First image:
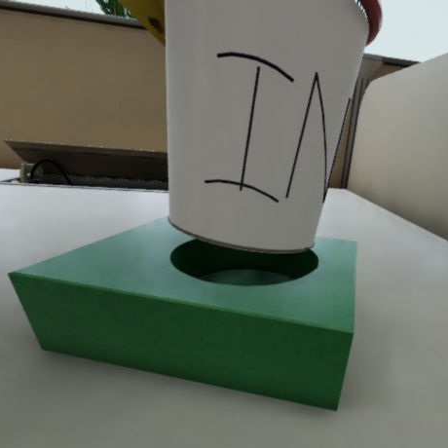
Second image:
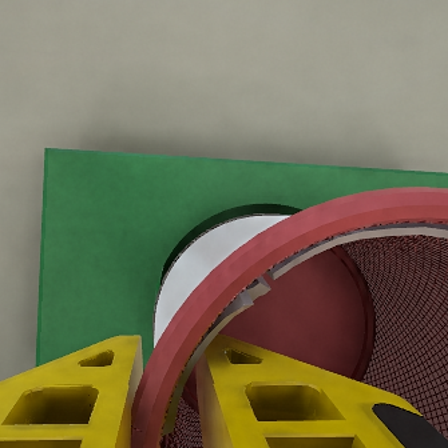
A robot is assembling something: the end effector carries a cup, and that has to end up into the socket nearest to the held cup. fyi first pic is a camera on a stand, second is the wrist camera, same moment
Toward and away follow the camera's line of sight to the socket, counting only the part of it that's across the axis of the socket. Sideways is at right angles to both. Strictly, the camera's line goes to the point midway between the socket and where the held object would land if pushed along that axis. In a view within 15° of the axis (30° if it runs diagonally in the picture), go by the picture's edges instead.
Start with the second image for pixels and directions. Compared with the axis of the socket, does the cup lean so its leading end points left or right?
left

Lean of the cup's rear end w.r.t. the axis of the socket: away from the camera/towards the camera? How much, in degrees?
towards, 1°
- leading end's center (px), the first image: (244, 231)
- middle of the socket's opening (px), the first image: (247, 254)
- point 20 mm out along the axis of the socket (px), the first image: (247, 219)
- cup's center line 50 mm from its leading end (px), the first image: (257, 129)
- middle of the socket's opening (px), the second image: (263, 313)
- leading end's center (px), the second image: (264, 325)
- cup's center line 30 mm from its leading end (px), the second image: (289, 351)
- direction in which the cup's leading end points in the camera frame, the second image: [-0.02, -0.01, 1.00]
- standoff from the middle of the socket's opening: 14 mm
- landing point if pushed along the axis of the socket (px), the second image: (259, 313)
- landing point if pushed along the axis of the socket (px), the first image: (245, 254)
